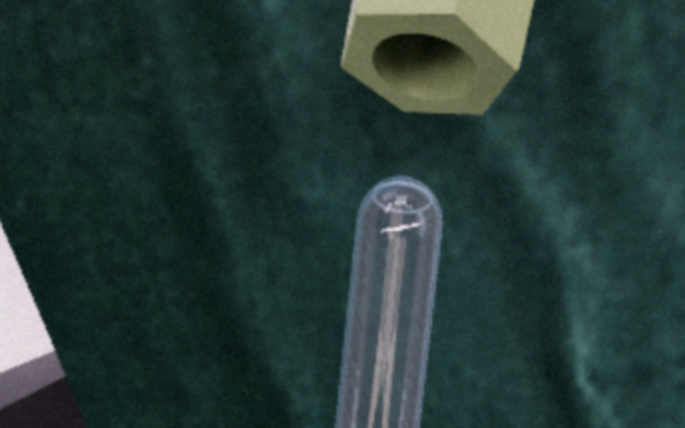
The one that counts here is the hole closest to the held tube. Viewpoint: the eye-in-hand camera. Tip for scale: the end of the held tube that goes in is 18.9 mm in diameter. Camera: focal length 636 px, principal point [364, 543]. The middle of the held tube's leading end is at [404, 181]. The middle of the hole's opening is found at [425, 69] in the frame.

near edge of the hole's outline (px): [432, 35]
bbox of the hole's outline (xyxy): [372, 33, 479, 100]
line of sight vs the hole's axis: 62.2°
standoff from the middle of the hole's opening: 21.8 mm
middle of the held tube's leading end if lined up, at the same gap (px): [404, 178]
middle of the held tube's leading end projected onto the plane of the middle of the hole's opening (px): [425, 74]
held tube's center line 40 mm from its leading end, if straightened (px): [368, 365]
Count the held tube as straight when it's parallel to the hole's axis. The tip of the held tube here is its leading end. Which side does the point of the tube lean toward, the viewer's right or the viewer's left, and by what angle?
The viewer's left, 5.1°
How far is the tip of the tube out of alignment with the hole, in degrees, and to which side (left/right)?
5.1 degrees, left
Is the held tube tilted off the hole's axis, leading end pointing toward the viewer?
no
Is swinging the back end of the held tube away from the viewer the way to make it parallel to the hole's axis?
yes
